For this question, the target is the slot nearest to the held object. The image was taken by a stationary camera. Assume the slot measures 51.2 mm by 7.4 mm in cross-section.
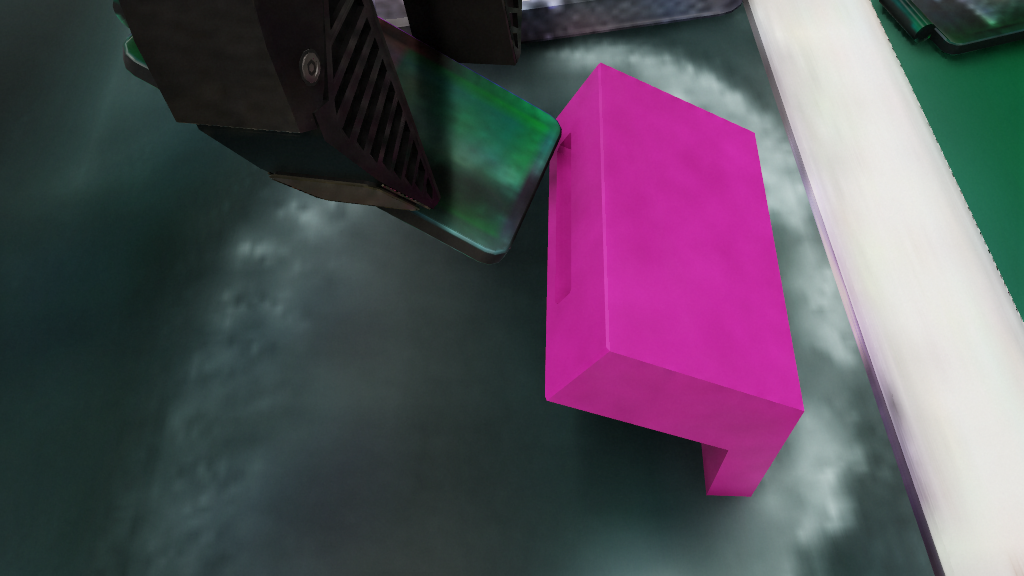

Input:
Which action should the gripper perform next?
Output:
Tilt the held object's tail end 8° toward the bottom of the picture and 15° to the near side, pivoting on its leading end. Turn it 3° counterclockwise, as seen from its tail end. Shift the held object 2.0 mm toward the bottom of the picture. Then slide it straight in.
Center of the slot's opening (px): (563,213)
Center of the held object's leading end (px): (533,194)
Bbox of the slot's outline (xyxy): [555, 131, 571, 306]
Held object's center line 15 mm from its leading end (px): (480,164)
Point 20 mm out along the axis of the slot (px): (491,187)
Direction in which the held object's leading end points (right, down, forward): [0.87, 0.47, 0.12]
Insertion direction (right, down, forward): [0.89, 0.29, 0.36]
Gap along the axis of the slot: 9.1 mm
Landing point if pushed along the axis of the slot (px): (566,206)
